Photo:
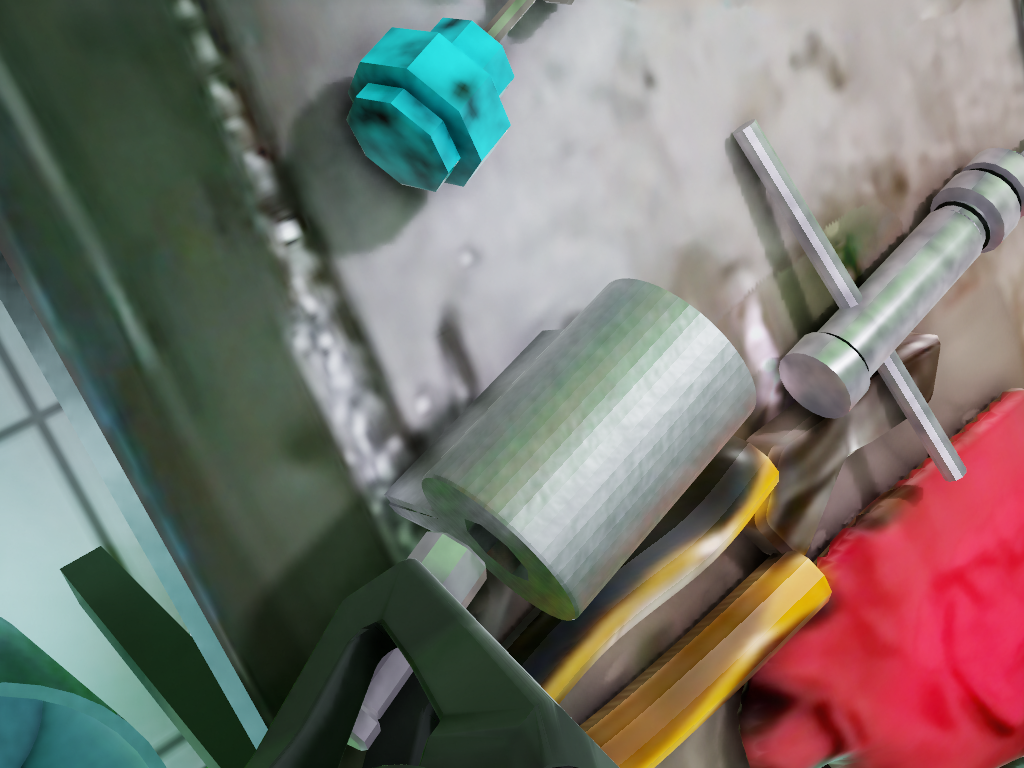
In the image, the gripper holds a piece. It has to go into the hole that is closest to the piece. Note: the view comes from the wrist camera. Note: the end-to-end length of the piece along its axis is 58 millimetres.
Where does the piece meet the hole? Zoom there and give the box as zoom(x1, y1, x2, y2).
zoom(270, 410, 600, 740)
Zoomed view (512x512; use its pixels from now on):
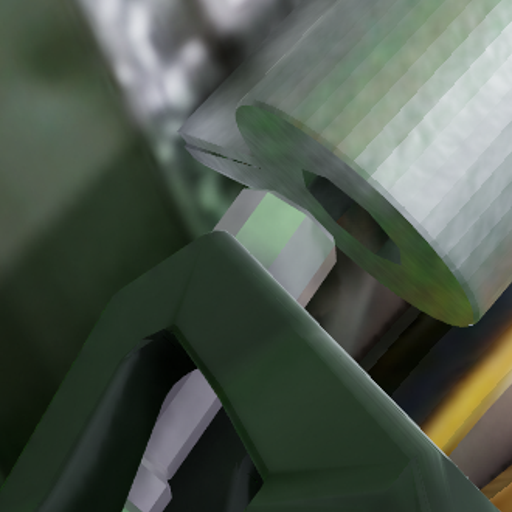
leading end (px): (293, 220)
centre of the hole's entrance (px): (351, 217)
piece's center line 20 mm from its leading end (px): (180, 378)
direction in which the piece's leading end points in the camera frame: [0.54, -0.72, 0.43]
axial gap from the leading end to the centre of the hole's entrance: 5 mm
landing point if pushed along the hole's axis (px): (327, 183)

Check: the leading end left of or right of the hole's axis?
left

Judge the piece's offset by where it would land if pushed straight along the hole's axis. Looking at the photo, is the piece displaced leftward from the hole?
Yes

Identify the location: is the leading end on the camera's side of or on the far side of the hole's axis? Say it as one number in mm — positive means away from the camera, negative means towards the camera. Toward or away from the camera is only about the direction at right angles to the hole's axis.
-4

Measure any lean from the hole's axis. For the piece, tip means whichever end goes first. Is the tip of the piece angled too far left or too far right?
Too far left

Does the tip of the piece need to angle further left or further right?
Further right

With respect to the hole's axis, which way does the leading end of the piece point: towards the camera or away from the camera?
away

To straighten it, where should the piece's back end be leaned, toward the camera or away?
It should be leaned away from the camera.
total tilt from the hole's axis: 9 deg
